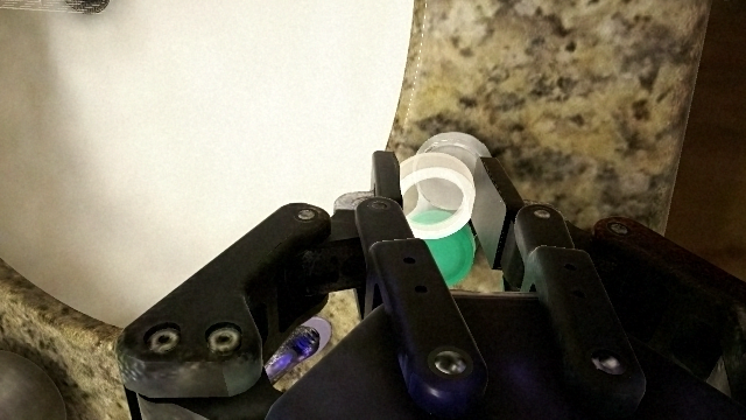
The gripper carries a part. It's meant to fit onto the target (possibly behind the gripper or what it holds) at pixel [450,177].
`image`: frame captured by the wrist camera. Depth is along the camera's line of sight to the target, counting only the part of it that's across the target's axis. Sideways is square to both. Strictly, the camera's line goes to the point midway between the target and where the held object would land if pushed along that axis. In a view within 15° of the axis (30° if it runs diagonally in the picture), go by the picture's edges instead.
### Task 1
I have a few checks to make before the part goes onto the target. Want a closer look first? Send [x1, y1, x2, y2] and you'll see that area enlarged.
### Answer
[350, 90, 530, 270]
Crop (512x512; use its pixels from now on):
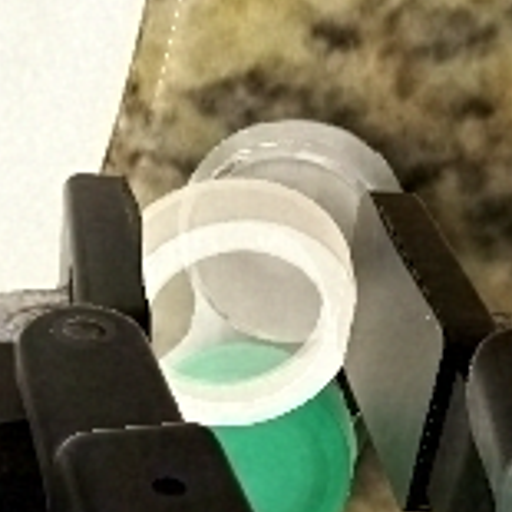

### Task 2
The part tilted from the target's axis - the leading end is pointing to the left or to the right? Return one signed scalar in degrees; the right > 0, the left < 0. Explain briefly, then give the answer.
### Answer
Leading end at (225, 290)
10 mm back along its center line: (236, 335)
If it were straight, that would be at (210, 318)
The difference has a component of 29.8 px to the right
At about 8.41 px/mm, that's 29.8 / 8.41 = 3.5 mm
Its back end leans asin(3.5 / 10) = 20° that way, so its leading end points to the left
Answer: -20

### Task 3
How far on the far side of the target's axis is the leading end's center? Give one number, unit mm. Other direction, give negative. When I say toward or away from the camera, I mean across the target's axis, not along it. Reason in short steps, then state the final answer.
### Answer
Leading end at (225, 290), target at (284, 248)
Gap along the axis ≈ 14.2 mm
Pushed straight on, it lands at (244, 253)
Its miss has a component of 21.9 px further from the camera
Scale that way ≈ 7.1 px/mm
Offset = 21.9 / 7.1 = 3.1 mm
Answer: +3.1

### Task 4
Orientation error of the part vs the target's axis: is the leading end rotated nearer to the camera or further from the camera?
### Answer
Nearer

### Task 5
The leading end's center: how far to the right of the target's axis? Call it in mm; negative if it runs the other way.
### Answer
-4.5

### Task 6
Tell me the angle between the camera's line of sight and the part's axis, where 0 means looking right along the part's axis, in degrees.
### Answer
33°
